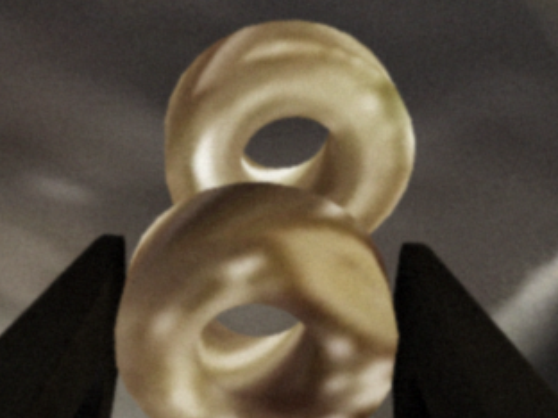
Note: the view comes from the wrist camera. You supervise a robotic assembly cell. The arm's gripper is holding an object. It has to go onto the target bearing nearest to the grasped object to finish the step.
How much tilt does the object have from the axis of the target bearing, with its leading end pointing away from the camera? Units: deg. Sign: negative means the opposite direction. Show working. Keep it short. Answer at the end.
If it were straight, the object would be seen about 41° from end-on
It's seen about 40° from end-on
Its back end leans 41 - 40 = 1° toward the camera, so its leading end points away from the camera
So: 1

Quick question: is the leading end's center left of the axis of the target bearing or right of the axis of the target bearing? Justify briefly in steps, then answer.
Leading end at x=258, y=294, target bearing at x=291, y=160
Gap along the axis ≈ 27.8 mm
Pushed straight on, it lands at x=239, y=174
Its miss has a component of 53.8 px left
Scale that way ≈ 6.3 px/mm
Offset = 53.8 / 6.3 = 8.5 mm
So: Left

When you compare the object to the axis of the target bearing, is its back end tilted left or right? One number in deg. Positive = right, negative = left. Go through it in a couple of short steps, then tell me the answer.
Leading end at x=258, y=294
10 mm back along its center line: x=255, y=351
If it were straight, that would be at x=267, y=351
The difference has a component of 11.4 px left
At about 8.43 px/mm, that's 11.4 / 8.43 = 1.4 mm
Its back end leans asin(1.4 / 10) = 8° that way, so its leading end points right
So: -8

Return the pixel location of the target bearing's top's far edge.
x=311, y=262

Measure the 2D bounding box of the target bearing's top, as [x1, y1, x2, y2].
[165, 46, 413, 264]

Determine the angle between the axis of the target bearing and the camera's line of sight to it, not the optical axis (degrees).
33

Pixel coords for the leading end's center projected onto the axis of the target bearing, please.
x=322, y=277
